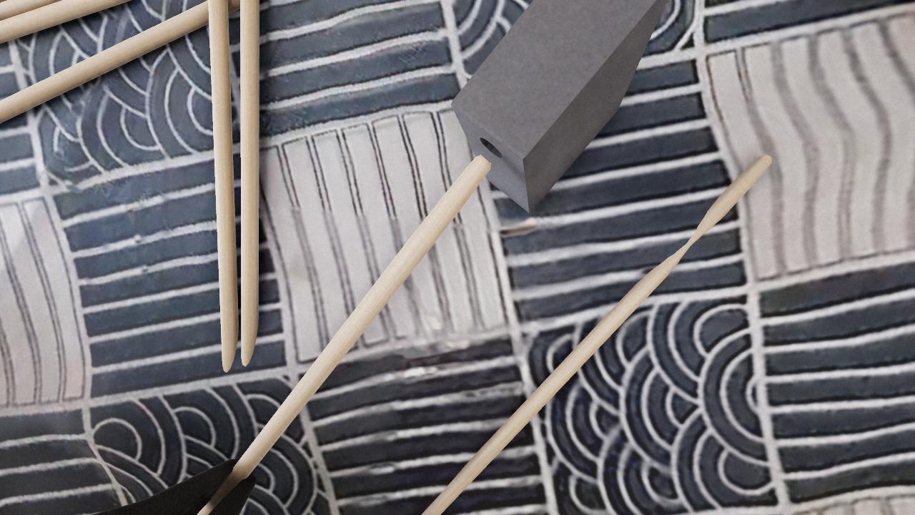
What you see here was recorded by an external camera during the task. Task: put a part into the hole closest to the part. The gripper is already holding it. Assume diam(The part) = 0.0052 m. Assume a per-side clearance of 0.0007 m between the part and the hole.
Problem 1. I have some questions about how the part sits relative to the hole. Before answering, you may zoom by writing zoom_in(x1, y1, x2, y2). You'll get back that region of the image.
zoom_in(420, 110, 550, 240)
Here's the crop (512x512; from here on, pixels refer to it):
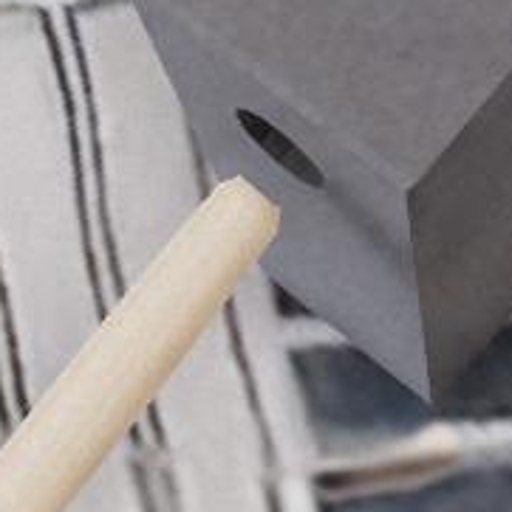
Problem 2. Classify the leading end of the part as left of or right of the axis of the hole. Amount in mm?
Right, 0.6 mm
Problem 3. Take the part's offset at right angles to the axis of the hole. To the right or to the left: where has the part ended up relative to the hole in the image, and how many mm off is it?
To the right, 0.6 mm
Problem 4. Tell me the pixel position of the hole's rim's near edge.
[289, 139]
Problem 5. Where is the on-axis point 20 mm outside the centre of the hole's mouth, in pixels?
[47, 431]
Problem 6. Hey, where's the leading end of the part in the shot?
[260, 192]
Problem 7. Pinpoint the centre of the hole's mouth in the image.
[281, 149]
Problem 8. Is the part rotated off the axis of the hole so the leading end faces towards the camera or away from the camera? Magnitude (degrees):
Towards, 12 deg
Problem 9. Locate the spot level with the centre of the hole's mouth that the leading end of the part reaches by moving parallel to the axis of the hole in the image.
[295, 150]
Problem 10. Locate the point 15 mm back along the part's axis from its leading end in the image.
[89, 408]
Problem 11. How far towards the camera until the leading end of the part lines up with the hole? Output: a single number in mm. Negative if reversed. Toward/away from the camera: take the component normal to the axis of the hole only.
-2.1
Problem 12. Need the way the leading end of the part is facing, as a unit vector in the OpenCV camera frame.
[0.62, -0.74, -0.28]
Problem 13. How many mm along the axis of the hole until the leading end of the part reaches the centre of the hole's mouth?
2.9 mm
